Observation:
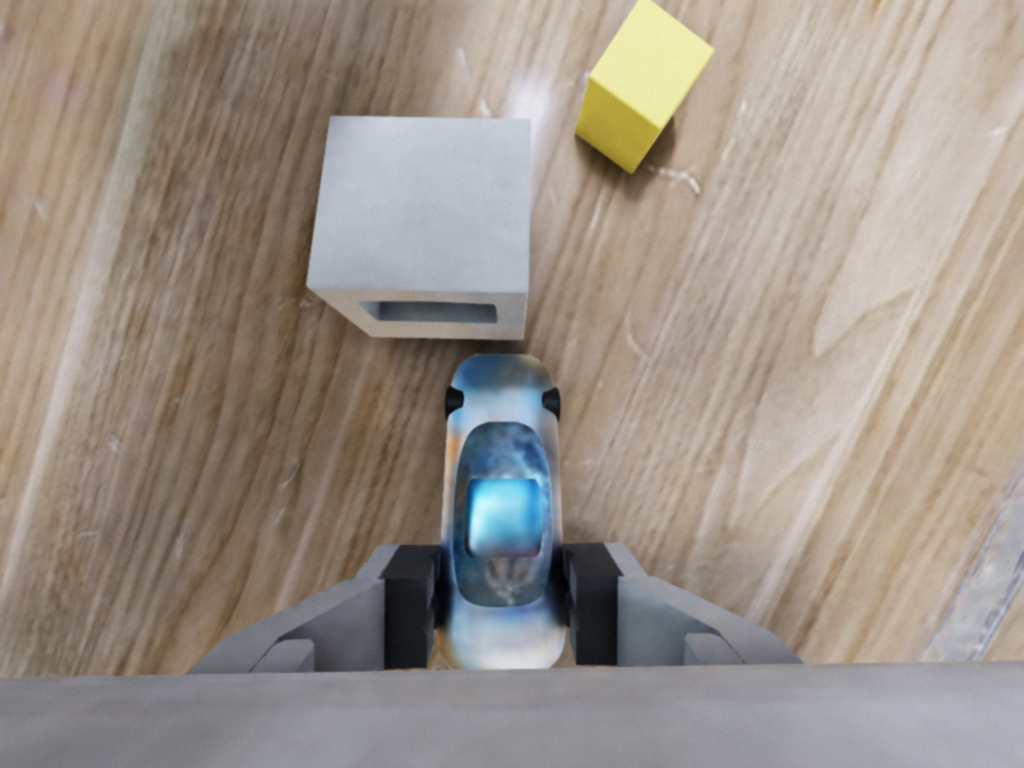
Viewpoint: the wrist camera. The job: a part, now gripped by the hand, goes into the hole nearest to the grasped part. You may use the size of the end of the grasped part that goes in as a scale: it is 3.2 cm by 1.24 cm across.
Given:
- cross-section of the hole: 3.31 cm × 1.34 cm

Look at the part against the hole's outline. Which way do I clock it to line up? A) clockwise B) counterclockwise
B
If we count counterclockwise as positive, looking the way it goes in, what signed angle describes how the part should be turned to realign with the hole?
3.0°
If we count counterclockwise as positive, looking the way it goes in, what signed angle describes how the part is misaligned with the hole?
-3.0°
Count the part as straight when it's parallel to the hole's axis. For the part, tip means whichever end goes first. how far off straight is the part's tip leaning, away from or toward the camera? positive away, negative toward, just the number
+7.1°
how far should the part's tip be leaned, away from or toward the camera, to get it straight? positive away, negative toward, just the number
-7.1°
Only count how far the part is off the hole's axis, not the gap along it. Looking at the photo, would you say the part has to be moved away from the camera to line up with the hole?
No
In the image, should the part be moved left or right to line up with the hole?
Left
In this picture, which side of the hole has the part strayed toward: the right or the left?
It has strayed toward the right.
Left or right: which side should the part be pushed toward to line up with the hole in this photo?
left
